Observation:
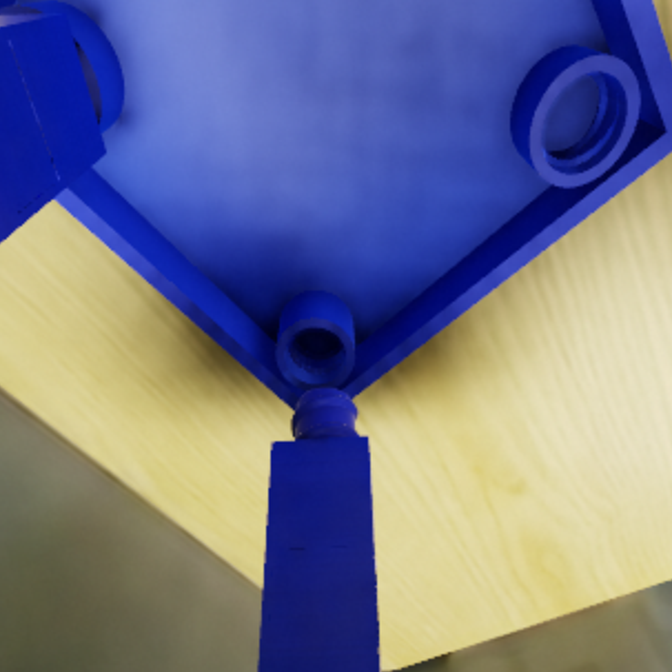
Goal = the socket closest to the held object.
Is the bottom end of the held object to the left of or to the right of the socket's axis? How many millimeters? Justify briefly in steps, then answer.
Leading end at (325,407), socket at (315,356)
Gap along the axis ≈ 39.1 mm
Pushed straight in, it lands at (326,351)
Its miss has a component of 10.5 px to the right
Scale that way ≈ 2.52 px/mm
Offset = 10.5 / 2.52 = 4.2 mm
So: right, 4.2 mm

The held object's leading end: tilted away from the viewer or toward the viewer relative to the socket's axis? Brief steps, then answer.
If it were straight, the held object would be seen about 34° from end-on
It's seen about 49° from end-on
Its back end leans 49 - 34 = 15° away from the viewer, so its leading end points toward the viewer
So: toward
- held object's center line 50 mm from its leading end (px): (325,535)
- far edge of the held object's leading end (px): (325,426)
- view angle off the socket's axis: 29°
